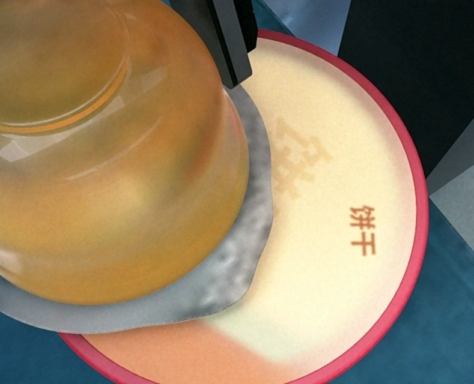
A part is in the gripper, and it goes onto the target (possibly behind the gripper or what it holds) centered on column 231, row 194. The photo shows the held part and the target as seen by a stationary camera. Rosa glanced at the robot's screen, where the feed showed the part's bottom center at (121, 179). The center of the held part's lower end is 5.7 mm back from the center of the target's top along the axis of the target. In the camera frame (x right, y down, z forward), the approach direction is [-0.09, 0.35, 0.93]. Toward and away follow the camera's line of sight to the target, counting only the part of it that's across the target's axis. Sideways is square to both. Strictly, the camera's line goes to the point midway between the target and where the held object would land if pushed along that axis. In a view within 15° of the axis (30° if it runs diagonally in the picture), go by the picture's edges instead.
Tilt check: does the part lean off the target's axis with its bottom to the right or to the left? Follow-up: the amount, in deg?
1 degree right

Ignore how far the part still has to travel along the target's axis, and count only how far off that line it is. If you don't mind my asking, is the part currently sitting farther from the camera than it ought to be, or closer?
farther

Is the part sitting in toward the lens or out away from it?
out

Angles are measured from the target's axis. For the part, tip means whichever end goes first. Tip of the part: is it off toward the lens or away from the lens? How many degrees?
Toward the lens, 4°

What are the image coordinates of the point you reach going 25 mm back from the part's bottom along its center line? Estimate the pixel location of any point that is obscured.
(95, 136)

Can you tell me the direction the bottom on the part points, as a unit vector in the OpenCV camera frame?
[-0.05, 0.39, 0.92]

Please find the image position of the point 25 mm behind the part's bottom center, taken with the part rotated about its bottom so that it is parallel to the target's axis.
(99, 140)

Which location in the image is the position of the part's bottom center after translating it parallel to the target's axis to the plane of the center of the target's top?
(125, 186)

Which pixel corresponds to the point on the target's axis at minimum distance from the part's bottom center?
(230, 187)

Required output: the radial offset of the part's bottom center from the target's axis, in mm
31
